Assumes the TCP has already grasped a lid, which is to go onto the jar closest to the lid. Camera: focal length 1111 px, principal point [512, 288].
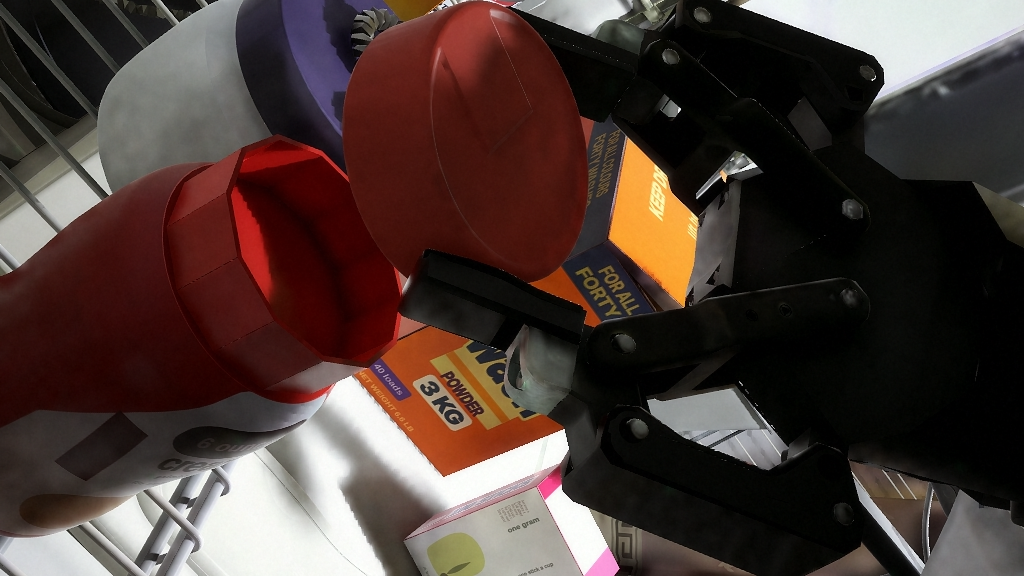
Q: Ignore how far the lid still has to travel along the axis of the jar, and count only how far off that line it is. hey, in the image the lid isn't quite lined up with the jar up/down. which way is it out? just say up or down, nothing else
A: up
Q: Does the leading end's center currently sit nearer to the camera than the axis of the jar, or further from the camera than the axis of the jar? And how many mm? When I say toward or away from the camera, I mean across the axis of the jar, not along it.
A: Further, 18.5 mm
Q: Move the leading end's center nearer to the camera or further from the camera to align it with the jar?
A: Nearer
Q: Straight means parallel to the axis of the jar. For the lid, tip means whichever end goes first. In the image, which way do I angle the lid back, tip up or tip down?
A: Tip down
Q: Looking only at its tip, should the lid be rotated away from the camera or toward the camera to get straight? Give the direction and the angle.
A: Toward the camera, 12°
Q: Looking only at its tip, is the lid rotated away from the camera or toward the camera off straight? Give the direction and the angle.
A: Away from the camera, 12°
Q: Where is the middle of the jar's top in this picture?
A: [323, 248]
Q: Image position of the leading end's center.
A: [438, 161]
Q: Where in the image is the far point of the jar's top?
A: [379, 217]
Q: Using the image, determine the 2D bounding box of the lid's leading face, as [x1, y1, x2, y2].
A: [340, 25, 519, 298]
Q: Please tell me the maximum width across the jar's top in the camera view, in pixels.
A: 252 px
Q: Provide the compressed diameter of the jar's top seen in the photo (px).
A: 139 px
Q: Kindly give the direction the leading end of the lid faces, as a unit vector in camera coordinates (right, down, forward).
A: [-0.80, 0.14, 0.58]
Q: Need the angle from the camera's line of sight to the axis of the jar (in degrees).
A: 57°
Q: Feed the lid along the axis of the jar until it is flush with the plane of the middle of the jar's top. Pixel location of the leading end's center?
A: [350, 209]
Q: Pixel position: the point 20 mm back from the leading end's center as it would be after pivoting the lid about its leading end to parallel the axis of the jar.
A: [508, 123]
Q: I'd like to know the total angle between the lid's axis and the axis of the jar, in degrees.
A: 16°
